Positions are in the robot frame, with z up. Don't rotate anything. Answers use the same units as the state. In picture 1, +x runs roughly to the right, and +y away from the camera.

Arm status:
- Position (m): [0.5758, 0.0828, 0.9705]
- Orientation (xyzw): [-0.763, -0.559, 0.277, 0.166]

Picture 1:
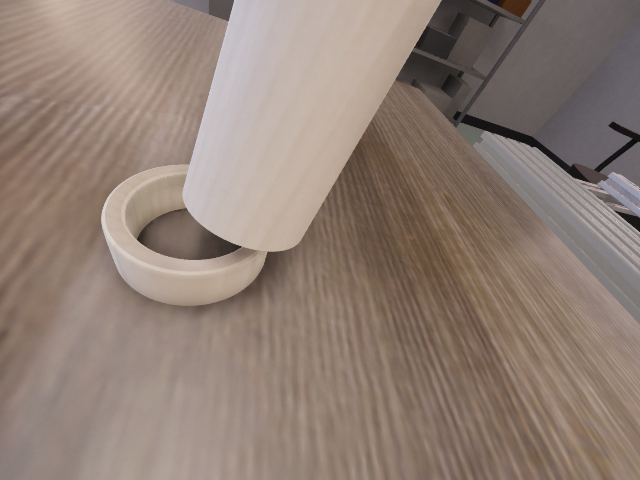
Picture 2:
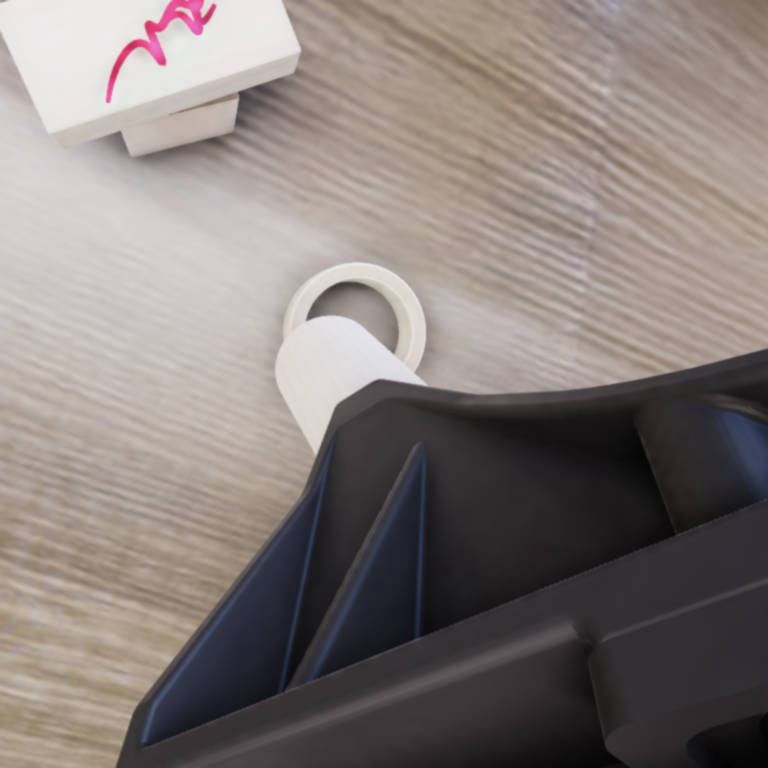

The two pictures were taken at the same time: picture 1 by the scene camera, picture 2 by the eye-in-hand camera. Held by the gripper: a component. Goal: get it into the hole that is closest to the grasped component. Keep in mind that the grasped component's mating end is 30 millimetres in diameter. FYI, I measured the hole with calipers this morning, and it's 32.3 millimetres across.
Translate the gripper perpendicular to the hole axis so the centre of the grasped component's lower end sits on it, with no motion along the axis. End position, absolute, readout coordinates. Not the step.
[0.5623, 0.0881, 0.9705]

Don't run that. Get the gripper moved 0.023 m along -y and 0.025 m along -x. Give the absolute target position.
[0.5508, 0.0598, 0.9705]
